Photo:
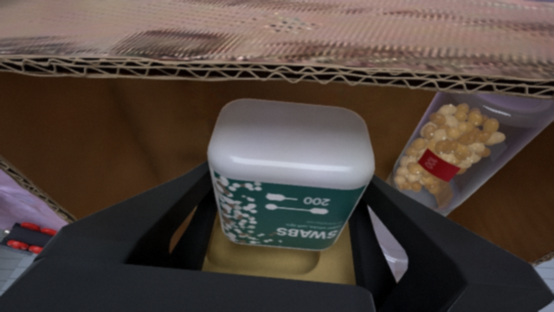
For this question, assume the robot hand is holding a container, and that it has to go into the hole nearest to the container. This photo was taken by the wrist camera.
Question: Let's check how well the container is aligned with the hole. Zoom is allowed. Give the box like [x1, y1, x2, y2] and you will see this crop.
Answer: [110, 42, 380, 312]
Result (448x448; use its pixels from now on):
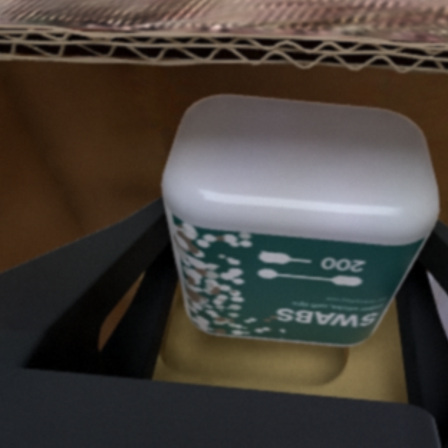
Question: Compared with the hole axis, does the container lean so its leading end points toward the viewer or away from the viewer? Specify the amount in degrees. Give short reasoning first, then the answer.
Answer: Leading end at (283, 282)
50 mm back along its center line: (298, 182)
If it were straight, that would be at (287, 184)
The difference has a component of 2.2 px away from the viewer
At about 3.01 px/mm, that's 2.2 / 3.01 = 0.7 mm
Its rear end leans asin(0.7 / 50) = 1° that way, so its leading end points toward the viewer
So: 1 degree toward
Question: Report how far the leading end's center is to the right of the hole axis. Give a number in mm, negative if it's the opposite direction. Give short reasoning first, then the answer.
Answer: Leading end at (283, 282), hole at (255, 318)
Gap along the axis ≈ 11.0 mm
Pushed straight in, it lands at (282, 297)
Its miss has a component of 27.5 px to the right
Scale that way ≈ 2.85 px/mm
Offset = 27.5 / 2.85 = 9.6 mm
So: 9.6
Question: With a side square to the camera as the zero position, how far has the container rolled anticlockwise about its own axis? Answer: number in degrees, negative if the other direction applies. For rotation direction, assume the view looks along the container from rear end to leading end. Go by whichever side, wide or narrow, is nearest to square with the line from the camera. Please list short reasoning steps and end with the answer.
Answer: Across its leading end, its midline runs from (190, 273) to (375, 290)
Square to the camera, that would run from (192, 267) to (376, 297)
So it's rolled about 5° anticlockwise
So: 5
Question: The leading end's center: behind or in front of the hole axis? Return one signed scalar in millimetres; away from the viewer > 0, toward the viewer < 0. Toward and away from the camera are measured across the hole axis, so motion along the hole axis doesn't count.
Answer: 7.6
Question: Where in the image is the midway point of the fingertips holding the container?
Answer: (292, 209)
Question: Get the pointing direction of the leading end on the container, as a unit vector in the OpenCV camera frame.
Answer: [-0.07, 0.66, 0.75]
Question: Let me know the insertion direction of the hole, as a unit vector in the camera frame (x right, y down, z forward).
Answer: [-0.01, 0.65, 0.76]
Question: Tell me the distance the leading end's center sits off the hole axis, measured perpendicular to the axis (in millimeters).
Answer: 12.3
